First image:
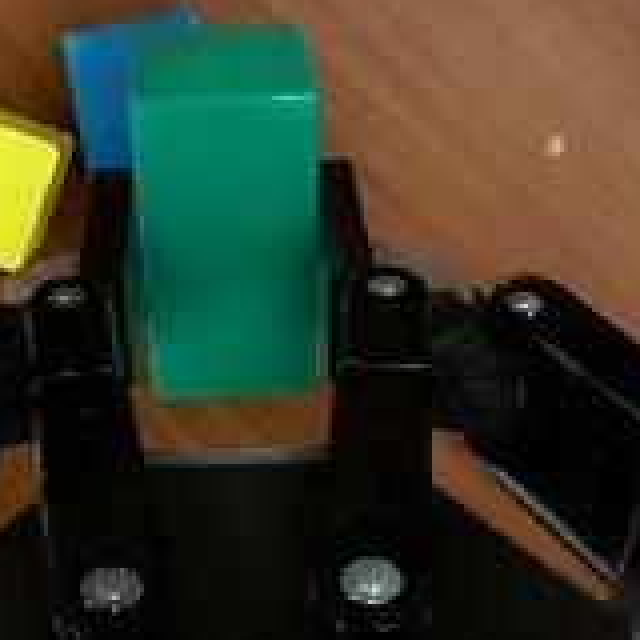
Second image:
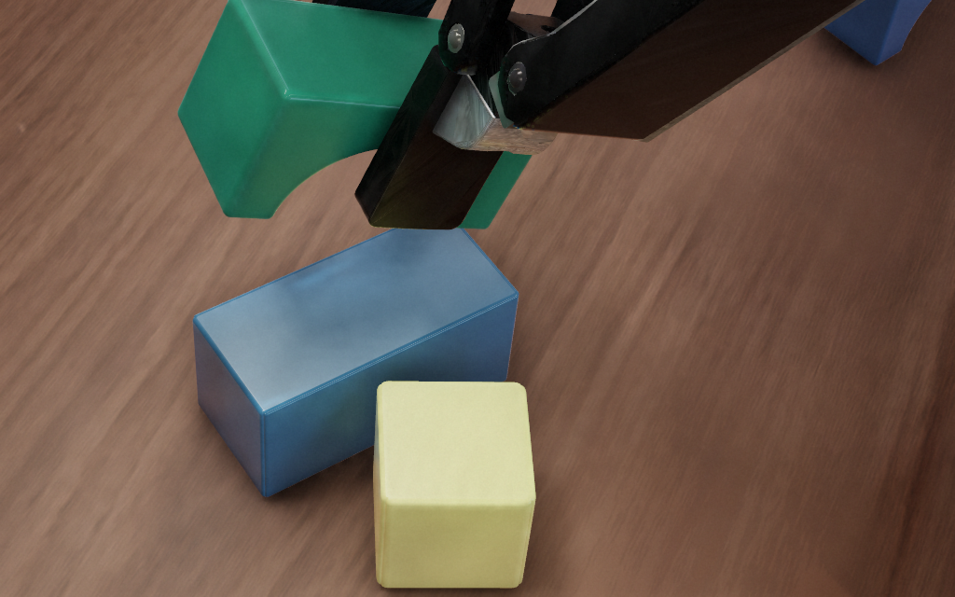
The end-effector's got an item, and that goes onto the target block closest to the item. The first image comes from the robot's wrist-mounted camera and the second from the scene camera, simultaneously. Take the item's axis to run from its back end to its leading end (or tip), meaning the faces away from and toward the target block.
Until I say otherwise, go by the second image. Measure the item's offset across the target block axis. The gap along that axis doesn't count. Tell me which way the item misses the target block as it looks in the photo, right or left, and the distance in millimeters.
Left, 5 millimeters

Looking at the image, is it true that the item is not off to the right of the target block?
Yes

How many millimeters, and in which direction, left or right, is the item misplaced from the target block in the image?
5 mm, left

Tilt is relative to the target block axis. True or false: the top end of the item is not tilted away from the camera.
False

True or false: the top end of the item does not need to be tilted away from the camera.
True

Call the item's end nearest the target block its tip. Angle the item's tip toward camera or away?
away

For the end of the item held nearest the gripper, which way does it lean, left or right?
right

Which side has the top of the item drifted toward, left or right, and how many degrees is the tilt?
Right, 22°

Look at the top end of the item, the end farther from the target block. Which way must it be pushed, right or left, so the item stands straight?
Left

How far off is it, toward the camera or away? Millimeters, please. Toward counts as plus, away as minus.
-13 mm

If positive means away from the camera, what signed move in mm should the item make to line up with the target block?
-13 mm

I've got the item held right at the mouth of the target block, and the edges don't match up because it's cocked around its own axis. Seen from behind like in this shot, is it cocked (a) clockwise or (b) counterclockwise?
a
